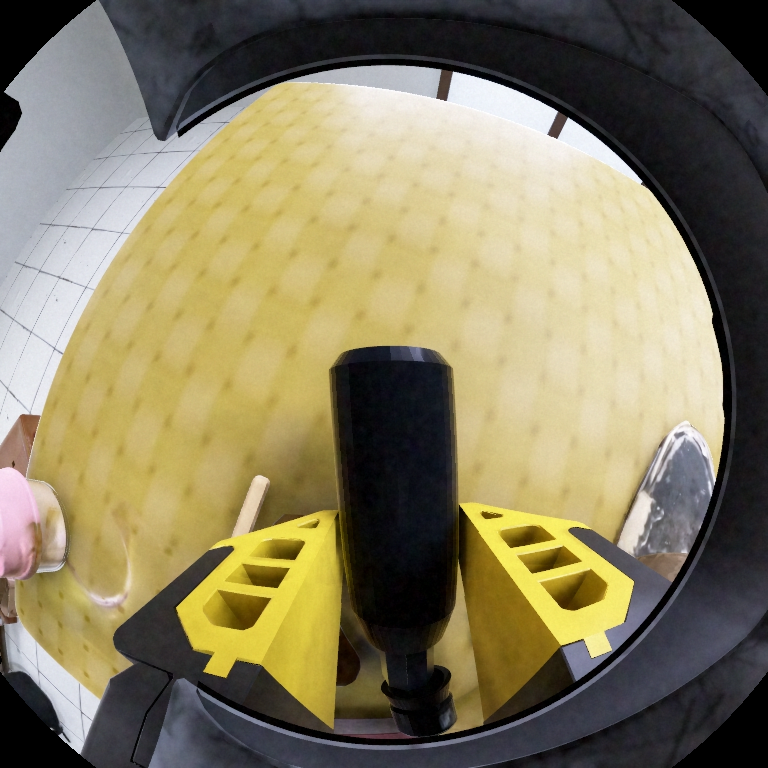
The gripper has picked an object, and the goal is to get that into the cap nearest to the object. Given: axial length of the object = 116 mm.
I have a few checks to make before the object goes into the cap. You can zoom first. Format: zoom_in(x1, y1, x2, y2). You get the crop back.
zoom_in(290, 500, 530, 740)
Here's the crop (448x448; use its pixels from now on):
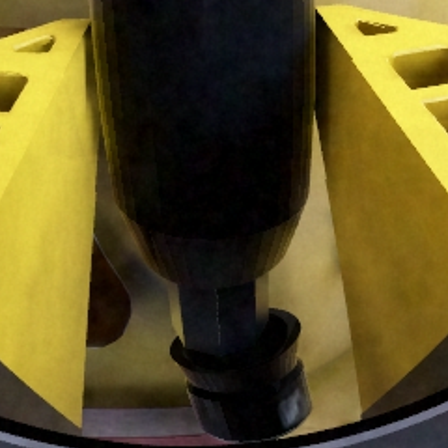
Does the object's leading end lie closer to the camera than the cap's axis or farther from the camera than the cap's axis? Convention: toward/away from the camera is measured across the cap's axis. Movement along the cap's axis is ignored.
farther
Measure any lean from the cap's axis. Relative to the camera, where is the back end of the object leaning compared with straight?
Toward the camera
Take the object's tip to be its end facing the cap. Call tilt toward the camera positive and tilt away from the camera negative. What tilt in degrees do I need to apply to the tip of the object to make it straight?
+14°
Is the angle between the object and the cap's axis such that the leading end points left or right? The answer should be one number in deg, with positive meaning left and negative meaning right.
7
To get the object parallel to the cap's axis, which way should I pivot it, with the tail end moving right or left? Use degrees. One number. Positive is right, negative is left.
-7
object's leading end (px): x=220, y=323
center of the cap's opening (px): x=235, y=339
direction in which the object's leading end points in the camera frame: [0.06, 1.00, -0.03]
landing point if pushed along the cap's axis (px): x=223, y=337
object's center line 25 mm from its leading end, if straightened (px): x=195, y=225
